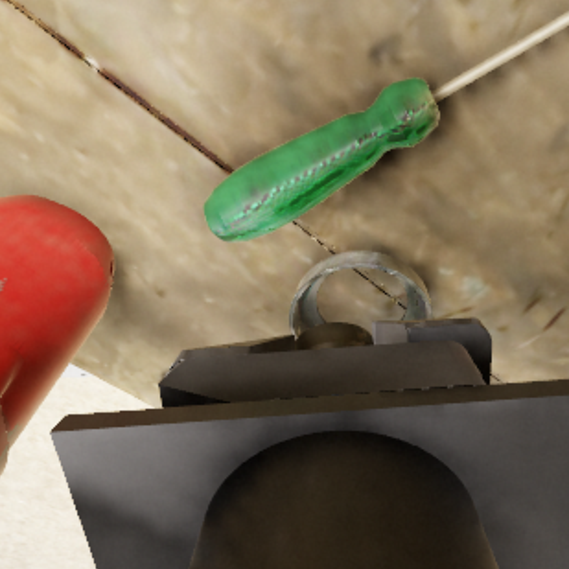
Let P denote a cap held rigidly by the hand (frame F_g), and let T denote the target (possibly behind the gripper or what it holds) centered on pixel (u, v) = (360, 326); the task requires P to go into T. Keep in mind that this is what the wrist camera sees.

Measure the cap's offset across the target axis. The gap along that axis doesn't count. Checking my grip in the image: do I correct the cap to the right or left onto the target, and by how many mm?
Right, 10.5 mm
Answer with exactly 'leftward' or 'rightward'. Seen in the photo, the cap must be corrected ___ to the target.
rightward
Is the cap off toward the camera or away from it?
toward
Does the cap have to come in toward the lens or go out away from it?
out
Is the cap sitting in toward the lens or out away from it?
in
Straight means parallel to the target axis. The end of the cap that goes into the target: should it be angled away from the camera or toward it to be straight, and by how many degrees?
Away from the camera, 17°
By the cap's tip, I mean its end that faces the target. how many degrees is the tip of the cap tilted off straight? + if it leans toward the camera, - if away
+17°
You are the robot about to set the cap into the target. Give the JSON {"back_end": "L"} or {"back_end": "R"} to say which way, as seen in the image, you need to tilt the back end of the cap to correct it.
{"back_end": "L"}
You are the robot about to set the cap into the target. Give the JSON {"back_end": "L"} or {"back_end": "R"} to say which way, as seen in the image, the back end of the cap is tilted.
{"back_end": "R"}
